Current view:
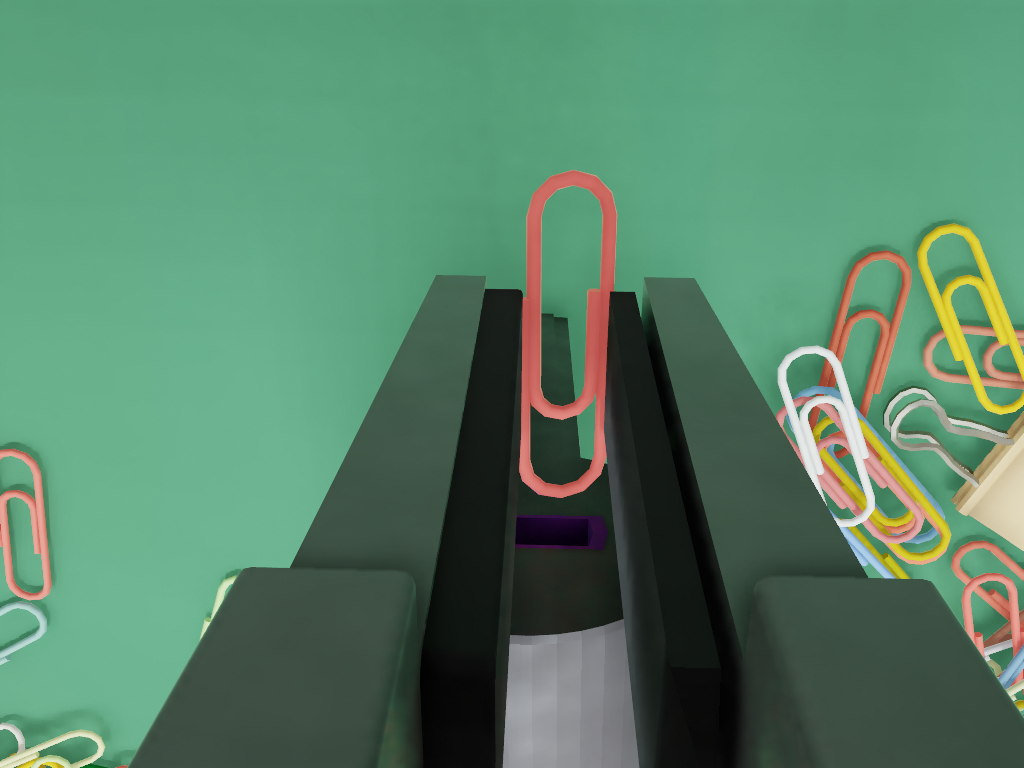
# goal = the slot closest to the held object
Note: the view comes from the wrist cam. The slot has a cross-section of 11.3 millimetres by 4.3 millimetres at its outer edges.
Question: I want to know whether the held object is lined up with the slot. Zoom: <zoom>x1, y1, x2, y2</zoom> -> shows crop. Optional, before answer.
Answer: <zoom>280, 180, 770, 670</zoom>
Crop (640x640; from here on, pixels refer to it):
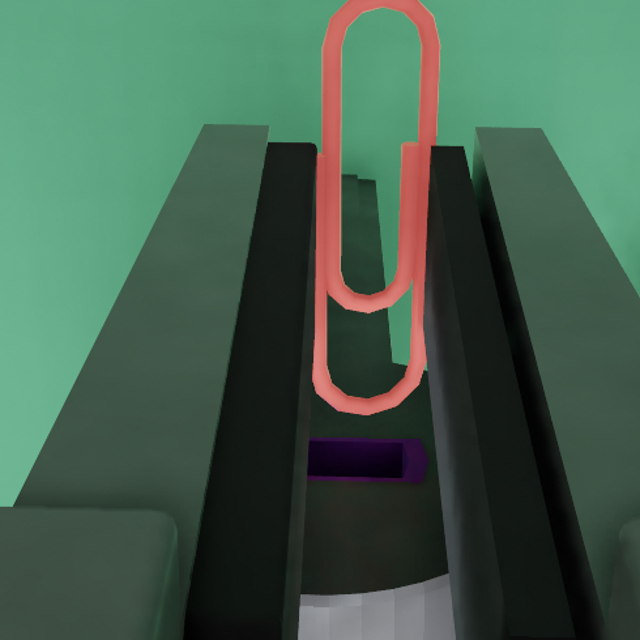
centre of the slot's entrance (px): [324, 458]
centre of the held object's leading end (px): [367, 415]
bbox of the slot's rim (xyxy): [236, 439, 409, 478]
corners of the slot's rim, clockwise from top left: [243, 439], [408, 442], [409, 478], [236, 474]
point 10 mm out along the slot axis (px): [323, 324]
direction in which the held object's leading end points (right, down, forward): [0.00, 0.95, 0.32]
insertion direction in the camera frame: [0.01, 0.91, 0.41]
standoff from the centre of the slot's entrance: 3 mm
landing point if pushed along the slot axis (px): [367, 459]
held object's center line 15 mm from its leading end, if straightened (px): [369, 202]
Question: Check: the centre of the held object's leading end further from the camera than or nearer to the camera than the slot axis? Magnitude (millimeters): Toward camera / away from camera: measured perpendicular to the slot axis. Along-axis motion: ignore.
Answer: 0 mm
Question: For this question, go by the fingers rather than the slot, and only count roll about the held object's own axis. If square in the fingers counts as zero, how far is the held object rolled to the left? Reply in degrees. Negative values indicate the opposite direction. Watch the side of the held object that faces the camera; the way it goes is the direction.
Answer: -14
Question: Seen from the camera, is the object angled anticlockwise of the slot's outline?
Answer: Yes
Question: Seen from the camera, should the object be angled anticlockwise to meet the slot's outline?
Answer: No
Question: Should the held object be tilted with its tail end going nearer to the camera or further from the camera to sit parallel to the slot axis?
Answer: nearer
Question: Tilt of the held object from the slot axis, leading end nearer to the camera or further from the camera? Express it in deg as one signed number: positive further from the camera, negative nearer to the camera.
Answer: -6
